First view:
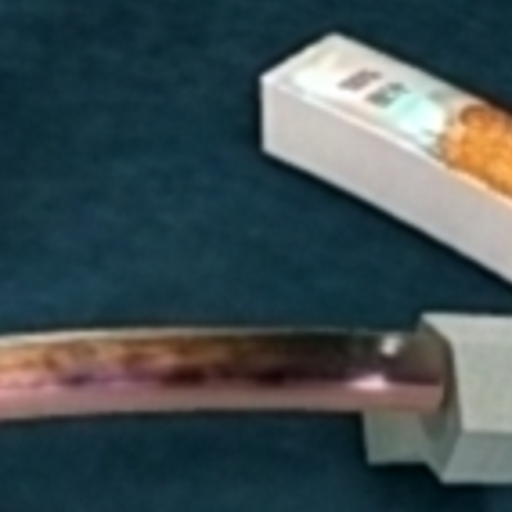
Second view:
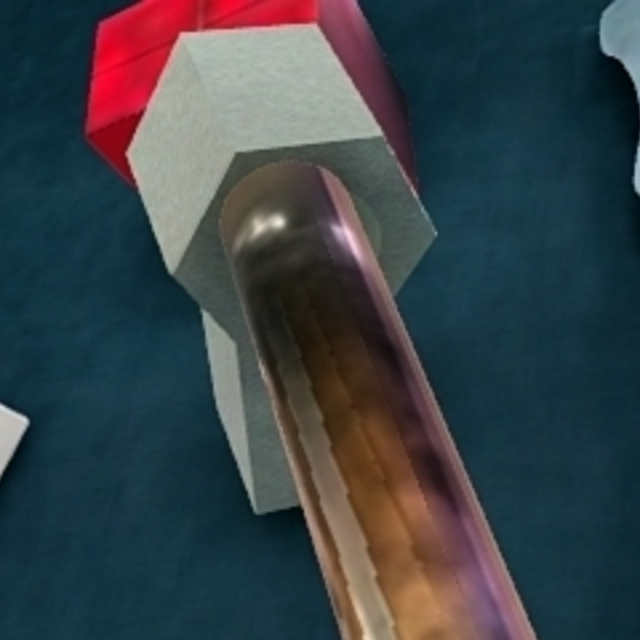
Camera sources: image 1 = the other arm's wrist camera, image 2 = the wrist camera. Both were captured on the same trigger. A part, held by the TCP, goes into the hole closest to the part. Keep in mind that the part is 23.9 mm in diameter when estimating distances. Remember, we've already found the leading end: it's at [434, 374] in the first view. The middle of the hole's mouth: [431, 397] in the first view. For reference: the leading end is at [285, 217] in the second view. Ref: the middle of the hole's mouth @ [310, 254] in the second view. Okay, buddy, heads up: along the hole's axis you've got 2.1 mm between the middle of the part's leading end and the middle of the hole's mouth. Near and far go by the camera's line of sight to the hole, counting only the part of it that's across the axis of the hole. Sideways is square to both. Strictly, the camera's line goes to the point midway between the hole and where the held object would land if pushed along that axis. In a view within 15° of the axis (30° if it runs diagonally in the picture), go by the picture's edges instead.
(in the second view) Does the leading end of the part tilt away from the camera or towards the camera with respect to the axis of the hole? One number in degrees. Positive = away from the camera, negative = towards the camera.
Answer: 0
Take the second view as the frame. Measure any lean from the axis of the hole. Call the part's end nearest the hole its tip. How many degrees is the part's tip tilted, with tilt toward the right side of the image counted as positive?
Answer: 4°
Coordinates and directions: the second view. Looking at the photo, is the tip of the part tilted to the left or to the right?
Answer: To the right.
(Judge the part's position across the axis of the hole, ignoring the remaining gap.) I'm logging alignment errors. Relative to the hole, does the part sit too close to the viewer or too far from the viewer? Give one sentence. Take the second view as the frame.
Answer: It sits too close to the viewer.
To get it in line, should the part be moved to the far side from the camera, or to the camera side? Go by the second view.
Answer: To the far side from the camera, 11.5 mm.
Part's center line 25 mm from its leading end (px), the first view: [346, 370]
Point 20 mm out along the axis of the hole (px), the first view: [365, 397]
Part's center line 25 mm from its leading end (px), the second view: [319, 311]
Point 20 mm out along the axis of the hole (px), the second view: [343, 322]
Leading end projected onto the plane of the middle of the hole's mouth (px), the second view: [281, 210]
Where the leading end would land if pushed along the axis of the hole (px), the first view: [441, 374]
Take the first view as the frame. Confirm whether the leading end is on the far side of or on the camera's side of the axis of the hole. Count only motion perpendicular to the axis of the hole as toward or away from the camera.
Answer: Camera's side
